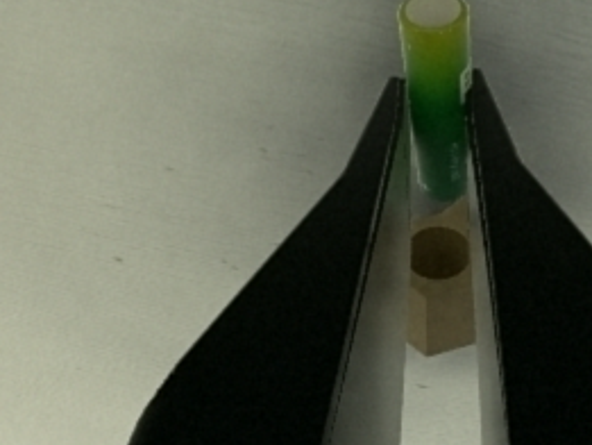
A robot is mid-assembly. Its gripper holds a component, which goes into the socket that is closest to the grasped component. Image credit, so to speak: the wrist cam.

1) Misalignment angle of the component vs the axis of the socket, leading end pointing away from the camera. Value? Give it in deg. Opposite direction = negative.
9

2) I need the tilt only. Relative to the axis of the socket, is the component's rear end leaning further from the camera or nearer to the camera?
Nearer

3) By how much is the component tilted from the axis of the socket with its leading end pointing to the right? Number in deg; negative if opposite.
3

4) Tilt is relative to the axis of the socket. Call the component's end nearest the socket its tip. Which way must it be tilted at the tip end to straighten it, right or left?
left

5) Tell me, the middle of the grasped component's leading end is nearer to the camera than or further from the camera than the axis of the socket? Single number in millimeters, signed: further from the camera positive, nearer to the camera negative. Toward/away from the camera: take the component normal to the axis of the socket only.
1.7

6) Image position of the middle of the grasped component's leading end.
x=445, y=184

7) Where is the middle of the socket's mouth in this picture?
x=437, y=252

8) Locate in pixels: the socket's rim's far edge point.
x=438, y=226

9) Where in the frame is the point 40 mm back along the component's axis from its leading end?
x=434, y=31

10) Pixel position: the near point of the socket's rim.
x=437, y=279

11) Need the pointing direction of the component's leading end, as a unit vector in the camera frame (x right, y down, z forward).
[0.12, 0.59, 0.80]

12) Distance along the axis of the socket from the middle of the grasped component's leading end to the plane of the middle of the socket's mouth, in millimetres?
19.2 mm

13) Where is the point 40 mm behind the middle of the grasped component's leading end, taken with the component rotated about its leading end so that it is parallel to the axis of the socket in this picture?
x=446, y=5

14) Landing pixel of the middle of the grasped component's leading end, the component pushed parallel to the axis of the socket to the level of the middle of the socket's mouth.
x=444, y=246
